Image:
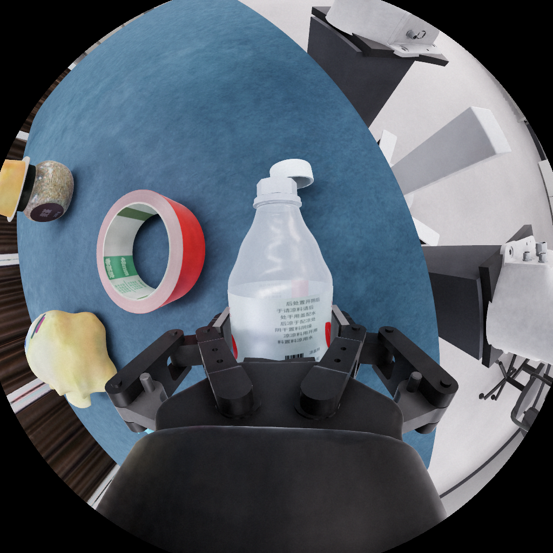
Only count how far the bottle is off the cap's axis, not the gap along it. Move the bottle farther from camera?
Yes
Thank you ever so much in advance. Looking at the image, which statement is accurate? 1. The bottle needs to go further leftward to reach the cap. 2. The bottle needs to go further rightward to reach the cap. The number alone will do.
2
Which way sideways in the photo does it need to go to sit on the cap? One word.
right
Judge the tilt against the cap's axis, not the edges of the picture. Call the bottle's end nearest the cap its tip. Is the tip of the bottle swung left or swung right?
It's swung right.
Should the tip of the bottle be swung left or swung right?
It should be swung left.
